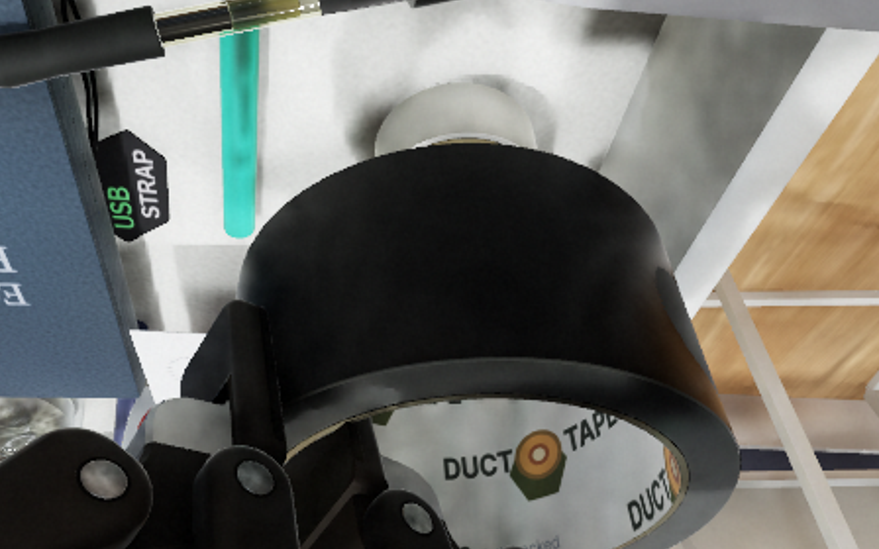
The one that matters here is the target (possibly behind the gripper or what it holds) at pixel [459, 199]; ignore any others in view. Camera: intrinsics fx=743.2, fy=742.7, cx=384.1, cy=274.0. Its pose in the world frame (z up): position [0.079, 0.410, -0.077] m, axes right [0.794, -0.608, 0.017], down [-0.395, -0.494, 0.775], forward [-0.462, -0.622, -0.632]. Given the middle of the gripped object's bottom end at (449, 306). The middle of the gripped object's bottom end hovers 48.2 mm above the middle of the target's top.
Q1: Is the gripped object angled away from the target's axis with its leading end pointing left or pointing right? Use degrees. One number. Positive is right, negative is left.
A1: -0.1
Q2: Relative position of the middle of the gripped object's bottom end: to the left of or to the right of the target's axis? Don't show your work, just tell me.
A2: left
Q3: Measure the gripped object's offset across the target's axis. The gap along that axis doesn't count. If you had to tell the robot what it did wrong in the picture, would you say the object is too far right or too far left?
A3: I'd say it's too far left.
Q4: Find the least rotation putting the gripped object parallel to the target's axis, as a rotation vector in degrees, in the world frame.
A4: [1, -1, 0]
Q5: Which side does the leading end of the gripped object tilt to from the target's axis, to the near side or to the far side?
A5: far side
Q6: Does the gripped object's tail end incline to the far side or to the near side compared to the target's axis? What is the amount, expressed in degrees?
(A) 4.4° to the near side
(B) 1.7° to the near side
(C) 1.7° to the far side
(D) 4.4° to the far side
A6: B
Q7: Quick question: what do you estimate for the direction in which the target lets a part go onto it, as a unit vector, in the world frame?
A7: [0.00, 0.00, -1.00]
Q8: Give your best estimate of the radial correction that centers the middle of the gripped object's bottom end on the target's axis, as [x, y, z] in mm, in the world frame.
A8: [-2.4, -15.1, 0.0]
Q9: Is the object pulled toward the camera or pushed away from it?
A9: pulled
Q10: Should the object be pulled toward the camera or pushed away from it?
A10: pushed
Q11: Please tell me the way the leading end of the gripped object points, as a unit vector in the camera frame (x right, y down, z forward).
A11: [-0.01, -0.76, 0.65]
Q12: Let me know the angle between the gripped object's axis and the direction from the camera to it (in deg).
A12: 51.8°
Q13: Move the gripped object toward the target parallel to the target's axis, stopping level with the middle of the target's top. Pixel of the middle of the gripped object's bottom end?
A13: (436, 164)
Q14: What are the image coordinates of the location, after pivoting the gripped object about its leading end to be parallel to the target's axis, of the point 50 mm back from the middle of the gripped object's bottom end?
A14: (468, 518)
